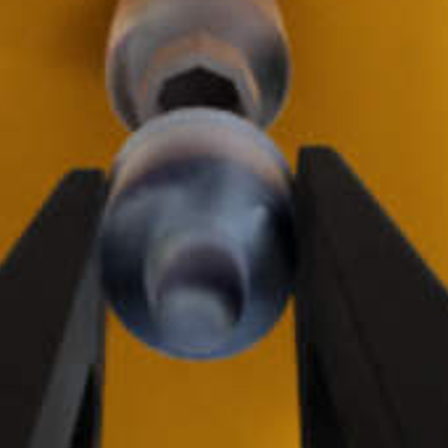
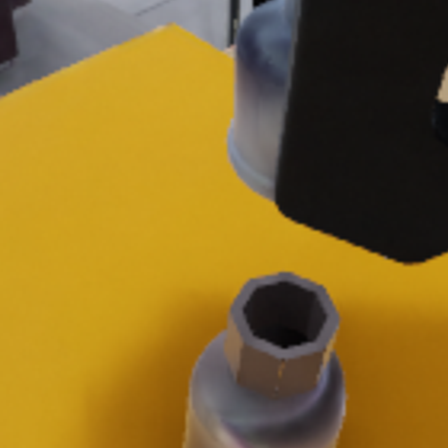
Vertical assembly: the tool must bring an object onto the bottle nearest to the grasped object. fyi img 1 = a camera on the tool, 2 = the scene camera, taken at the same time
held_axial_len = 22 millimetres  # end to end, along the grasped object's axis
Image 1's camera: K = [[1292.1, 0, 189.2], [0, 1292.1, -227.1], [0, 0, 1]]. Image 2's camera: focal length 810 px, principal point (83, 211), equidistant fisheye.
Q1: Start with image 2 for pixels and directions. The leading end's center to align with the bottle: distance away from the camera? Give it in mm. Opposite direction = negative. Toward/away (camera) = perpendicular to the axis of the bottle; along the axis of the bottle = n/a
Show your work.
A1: Image 2: leading end at (317, 151), bottle at (284, 313)
Image 1: leading end at (202, 205), bottle at (198, 112)
Let g be the gap along the axis, d the offset away from image 2's camera, and s the offset to the right in image 2
s ≈ 0.3 mm
In image 2 it looks 15.3 mm out along the axis: 0.63 g + 0.78 d = 15.3
In image 1 it looks 0.4 mm across the axis (right is positive): 0.99 d - 0.13 s = 0.4
Solving: g = 23.7 mm, d = 0.4 mm
So: -0.4
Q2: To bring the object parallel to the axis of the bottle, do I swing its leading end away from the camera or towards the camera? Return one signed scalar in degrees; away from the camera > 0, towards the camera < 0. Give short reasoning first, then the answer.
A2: Leading end at (317, 151)
10 mm back along its center line: (325, 62)
If it were straight, that would be at (331, 62)
The difference has a component of 1.0 px towards the camera
At about 6.37 px/mm, that's 1.0 / 6.37 = 0.2 mm
Its tail end leans asin(0.2 / 10) = 1° that way, so its leading end points away from the camera
So: -1
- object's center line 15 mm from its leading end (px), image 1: (200, 274)
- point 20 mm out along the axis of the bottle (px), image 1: (197, 184)
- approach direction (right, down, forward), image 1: [0.01, -0.05, 1.00]
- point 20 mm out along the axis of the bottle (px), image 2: (308, 183)
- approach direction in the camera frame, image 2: [0.06, 0.71, 0.70]
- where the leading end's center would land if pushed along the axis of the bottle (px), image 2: (288, 310)
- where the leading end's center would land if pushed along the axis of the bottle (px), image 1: (202, 116)
